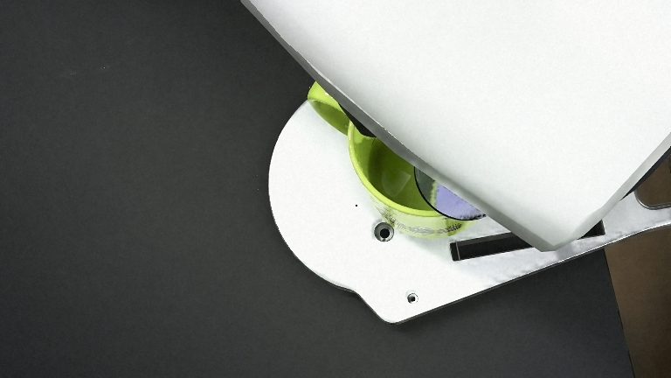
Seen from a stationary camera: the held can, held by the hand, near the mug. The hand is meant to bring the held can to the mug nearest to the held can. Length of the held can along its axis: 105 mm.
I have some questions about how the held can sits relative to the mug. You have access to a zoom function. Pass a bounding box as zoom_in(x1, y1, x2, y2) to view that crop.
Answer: zoom_in(310, 28, 660, 378)
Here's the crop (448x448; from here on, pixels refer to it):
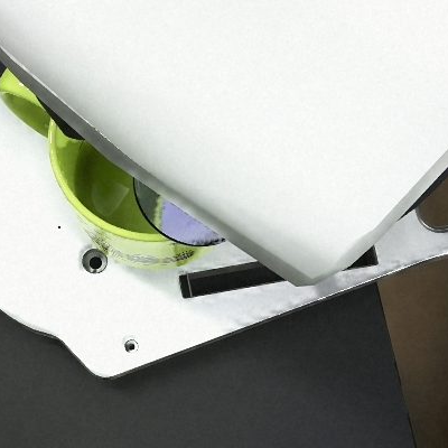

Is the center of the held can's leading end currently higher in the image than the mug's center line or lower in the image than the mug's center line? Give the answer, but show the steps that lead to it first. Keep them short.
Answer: Lower end at [197, 181], mug at [153, 136]
Gap along the axis ≈ 3.7 mm
Pushed straight in, it lands at [197, 183]
Its miss has a component of 48.2 px toward the bottom of the picture
Scale that way ≈ 2.42 px/mm
Offset = 48.2 / 2.42 = 19.9 mm
=> lower

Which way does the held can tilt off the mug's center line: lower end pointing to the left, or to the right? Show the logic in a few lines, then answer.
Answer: Lower end at [197, 181]
10 mm back along its center line: [202, 177]
If it were straight, that would be at [198, 176]
The difference has a component of 3.4 px to the right
At about 2.62 px/mm, that's 3.4 / 2.62 = 1.3 mm
Its top leans asin(1.3 / 10) = 7° that way, so its lower end points to the left
=> left

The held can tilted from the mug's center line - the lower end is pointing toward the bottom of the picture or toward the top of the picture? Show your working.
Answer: Lower end at [197, 181]
10 mm back along its center line: [202, 177]
If it were straight, that would be at [198, 176]
The difference has a component of 1.7 px toward the bottom of the picture
At about 2.53 px/mm, that's 1.7 / 2.53 = 0.7 mm
Its top leans asin(0.7 / 10) = 4° that way, so its lower end points toward the top of the picture
=> up

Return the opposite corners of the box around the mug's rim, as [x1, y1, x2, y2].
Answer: [55, 42, 253, 233]

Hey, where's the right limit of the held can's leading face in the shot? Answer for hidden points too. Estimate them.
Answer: [263, 181]

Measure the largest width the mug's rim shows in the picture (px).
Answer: 199 px

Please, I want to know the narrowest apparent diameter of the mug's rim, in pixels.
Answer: 190 px
